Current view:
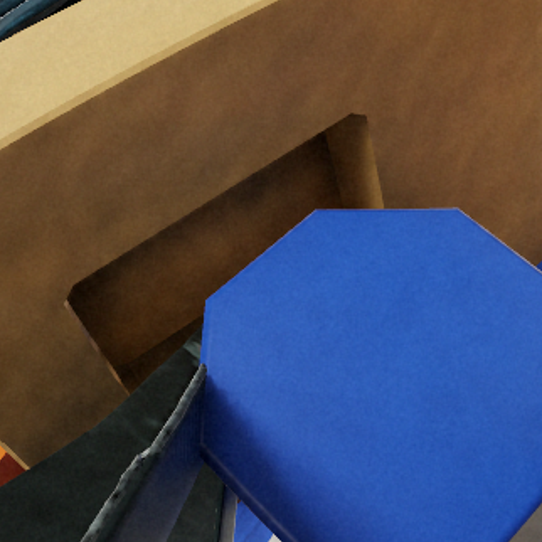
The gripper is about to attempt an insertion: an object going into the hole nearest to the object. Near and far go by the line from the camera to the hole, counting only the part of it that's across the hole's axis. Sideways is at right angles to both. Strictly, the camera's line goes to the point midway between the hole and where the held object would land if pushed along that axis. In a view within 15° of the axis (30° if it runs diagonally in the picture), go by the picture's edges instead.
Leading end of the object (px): [271, 294]
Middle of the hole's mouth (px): [250, 273]
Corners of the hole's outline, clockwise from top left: [57, 294], [364, 105], [392, 253], [149, 423]
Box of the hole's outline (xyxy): [57, 105, 392, 423]
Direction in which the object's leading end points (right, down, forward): [-0.72, -0.55, 0.43]
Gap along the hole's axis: 0.005 m
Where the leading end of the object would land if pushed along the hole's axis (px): [251, 274]

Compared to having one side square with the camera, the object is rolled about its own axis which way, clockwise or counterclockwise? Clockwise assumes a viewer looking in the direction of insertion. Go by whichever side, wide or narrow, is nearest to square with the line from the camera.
Clockwise

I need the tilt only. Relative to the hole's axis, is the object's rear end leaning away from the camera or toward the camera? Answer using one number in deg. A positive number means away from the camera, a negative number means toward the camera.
18

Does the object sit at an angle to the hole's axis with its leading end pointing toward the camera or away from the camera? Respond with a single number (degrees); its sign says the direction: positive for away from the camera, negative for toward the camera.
-18

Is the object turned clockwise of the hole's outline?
No.

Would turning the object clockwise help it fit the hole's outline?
Yes.

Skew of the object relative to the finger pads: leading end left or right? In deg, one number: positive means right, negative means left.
-45
